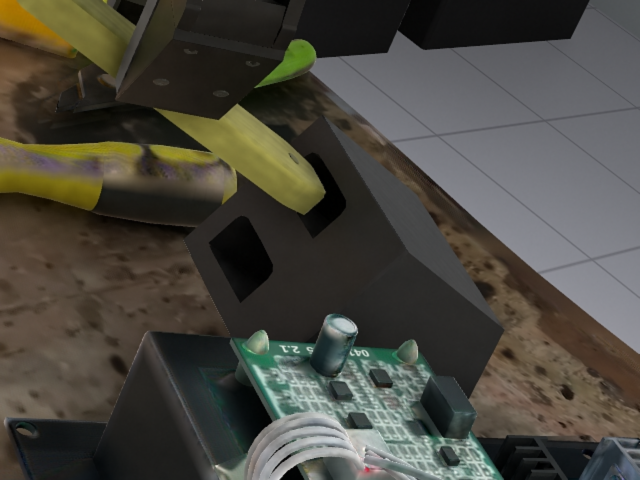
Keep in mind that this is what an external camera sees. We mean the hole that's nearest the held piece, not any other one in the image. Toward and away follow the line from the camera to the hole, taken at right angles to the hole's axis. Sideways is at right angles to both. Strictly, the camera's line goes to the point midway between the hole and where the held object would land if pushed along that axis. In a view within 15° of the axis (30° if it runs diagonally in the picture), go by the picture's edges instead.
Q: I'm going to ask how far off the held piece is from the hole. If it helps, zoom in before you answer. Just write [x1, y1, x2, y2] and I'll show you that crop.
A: [180, 70, 410, 300]
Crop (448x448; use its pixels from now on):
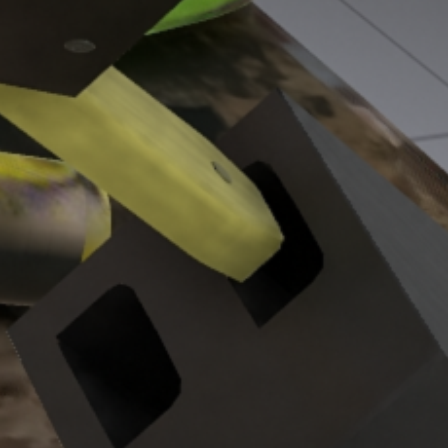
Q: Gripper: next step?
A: It's lined up and straight, so slide it straight in.
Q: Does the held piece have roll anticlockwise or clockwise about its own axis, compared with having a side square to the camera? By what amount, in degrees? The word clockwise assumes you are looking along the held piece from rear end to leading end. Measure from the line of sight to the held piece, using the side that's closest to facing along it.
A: clockwise, 17 degrees
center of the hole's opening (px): [260, 239]
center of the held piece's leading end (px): [254, 237]
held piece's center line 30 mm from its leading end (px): [115, 133]
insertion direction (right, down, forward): [0.58, 0.44, 0.69]
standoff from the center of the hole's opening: 1.2 mm
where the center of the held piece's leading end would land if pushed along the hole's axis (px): [259, 240]
